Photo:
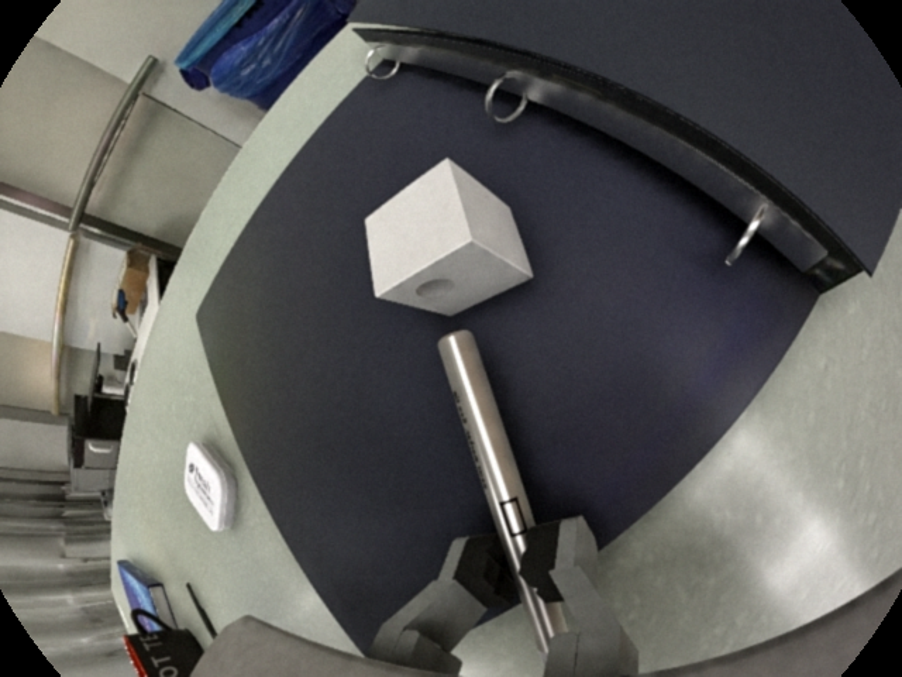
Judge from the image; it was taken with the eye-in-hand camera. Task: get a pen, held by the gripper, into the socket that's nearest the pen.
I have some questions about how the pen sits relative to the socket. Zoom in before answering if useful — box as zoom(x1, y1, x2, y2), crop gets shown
zoom(230, 230, 510, 510)
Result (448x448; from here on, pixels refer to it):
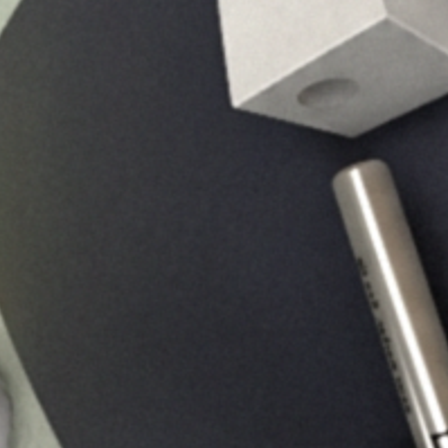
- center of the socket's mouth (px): (328, 93)
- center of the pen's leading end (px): (358, 170)
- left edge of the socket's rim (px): (297, 100)
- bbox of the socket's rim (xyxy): [297, 77, 360, 107]
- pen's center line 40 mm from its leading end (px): (427, 380)
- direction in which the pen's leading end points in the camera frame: [-0.30, -0.91, 0.28]
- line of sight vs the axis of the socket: 65°
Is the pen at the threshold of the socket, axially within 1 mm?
no
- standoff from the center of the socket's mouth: 0.0174 m
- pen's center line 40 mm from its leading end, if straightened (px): (407, 385)
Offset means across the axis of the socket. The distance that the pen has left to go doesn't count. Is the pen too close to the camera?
Yes.
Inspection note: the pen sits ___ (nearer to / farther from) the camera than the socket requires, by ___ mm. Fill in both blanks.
Nearer to, 1.7 mm
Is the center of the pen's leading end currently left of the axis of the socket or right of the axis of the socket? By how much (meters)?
right, 0.0023 m
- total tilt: 5°
